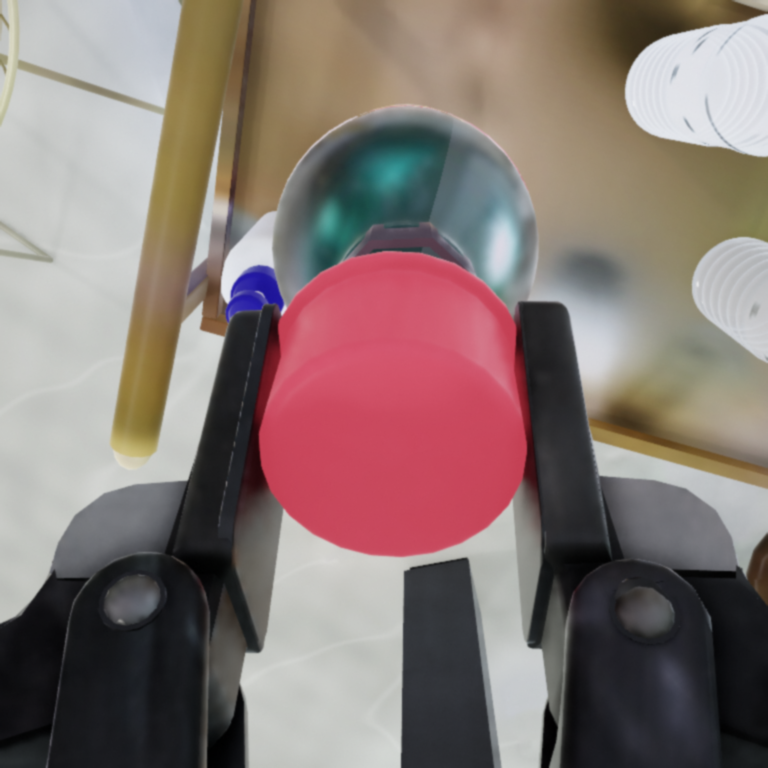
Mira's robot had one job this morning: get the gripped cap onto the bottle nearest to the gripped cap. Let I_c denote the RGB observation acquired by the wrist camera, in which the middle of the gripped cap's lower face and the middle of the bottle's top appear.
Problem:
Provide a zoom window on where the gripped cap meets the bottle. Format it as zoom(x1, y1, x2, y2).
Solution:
zoom(130, 210, 530, 610)
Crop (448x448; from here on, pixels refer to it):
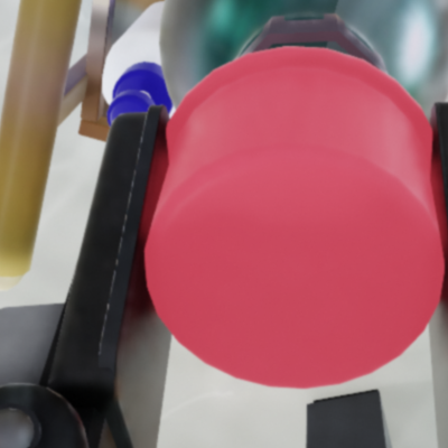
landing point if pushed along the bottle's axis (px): [302, 115]
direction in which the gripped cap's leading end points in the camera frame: [0.04, -0.53, 0.84]

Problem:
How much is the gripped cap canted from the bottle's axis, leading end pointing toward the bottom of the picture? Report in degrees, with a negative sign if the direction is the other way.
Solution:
-12

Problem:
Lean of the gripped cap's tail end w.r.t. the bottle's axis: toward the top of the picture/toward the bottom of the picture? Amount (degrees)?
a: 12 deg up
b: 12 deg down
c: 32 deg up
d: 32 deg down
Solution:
b
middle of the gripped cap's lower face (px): [299, 174]
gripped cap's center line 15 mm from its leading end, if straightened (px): [296, 221]
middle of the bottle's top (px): [307, 116]

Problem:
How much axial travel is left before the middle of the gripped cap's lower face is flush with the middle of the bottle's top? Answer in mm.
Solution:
Can't tell exactly when looking along the axis: probably 16 to 31 mm. A look from the side would help.
